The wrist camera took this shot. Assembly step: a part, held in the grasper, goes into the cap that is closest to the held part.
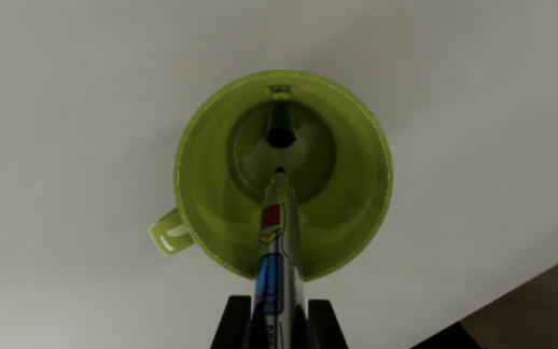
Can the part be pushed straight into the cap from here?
Yes. It's lined up and straight, so slide it straight in.
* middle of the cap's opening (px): (280, 138)
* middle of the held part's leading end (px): (280, 168)
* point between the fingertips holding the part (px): (279, 329)
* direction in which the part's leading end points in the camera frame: [0.02, -0.64, 0.77]
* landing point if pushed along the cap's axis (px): (280, 140)
